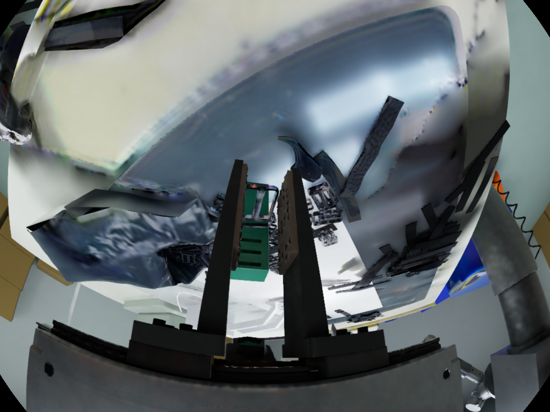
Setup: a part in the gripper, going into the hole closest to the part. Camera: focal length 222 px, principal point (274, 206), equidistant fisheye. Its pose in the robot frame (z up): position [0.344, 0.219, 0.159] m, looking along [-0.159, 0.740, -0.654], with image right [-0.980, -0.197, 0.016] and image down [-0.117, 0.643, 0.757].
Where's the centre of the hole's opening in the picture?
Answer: (246, 251)

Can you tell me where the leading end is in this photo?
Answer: (253, 226)

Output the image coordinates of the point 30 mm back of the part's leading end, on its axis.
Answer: (260, 193)

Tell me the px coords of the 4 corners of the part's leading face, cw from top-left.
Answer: (236, 223), (269, 225), (269, 228), (236, 226)

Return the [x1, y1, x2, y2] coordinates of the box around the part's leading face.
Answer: [236, 223, 269, 228]

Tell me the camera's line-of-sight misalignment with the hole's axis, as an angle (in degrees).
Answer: 29°

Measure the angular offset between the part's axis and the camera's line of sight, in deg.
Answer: 37°

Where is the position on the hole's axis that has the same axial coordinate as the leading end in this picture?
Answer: (251, 226)

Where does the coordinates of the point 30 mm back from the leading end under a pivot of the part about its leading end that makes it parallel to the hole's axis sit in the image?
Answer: (260, 194)

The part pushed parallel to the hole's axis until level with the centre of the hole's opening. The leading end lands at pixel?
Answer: (248, 251)

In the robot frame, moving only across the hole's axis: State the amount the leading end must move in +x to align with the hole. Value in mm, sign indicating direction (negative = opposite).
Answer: 1

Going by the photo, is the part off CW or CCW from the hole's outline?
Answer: It's off 5° CCW.

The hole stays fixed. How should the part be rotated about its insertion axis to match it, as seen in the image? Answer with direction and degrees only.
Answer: clockwise 5 degrees

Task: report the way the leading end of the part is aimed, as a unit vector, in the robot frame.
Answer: [0.00, 1.00, 0.01]

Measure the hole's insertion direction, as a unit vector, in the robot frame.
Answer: [0.00, 1.00, 0.00]

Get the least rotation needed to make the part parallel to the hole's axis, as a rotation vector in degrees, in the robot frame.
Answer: [-1, 0, 0]

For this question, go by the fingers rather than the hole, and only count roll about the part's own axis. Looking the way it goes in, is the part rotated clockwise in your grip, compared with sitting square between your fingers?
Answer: No

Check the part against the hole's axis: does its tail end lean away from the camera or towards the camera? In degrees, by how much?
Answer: Away, 1°
